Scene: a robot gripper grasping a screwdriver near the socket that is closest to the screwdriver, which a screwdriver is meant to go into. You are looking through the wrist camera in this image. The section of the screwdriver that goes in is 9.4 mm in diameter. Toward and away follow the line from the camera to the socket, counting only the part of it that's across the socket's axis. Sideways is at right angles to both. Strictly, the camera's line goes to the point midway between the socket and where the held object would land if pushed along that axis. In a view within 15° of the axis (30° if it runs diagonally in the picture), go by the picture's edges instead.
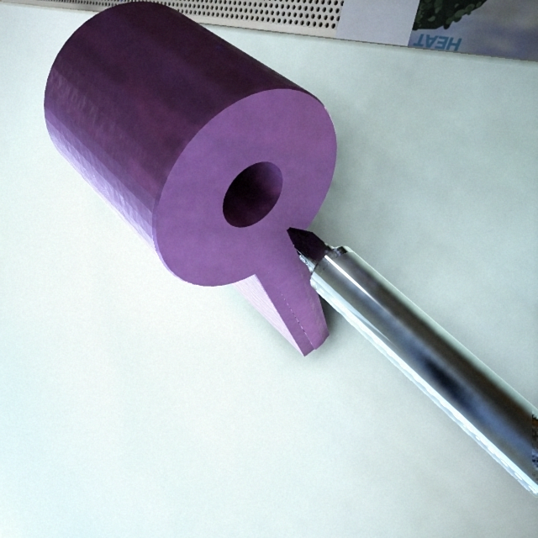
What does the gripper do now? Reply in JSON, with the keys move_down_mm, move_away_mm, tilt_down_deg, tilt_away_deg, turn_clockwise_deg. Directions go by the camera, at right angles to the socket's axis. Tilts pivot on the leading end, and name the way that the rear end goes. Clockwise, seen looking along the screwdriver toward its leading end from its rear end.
{"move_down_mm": -0.7, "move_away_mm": -6.7, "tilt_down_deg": -2, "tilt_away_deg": -5, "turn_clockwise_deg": 0}
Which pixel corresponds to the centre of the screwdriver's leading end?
(288, 229)
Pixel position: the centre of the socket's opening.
(253, 195)
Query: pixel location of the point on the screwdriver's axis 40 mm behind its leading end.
(456, 380)
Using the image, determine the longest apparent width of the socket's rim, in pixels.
75 px
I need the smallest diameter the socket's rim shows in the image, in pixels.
48 px
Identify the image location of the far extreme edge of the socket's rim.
(271, 210)
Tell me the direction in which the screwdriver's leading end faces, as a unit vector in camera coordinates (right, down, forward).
[-0.62, -0.60, 0.50]
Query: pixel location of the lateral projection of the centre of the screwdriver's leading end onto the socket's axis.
(273, 212)
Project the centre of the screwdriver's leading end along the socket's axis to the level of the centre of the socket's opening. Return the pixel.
(268, 213)
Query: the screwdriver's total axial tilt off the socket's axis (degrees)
5 degrees
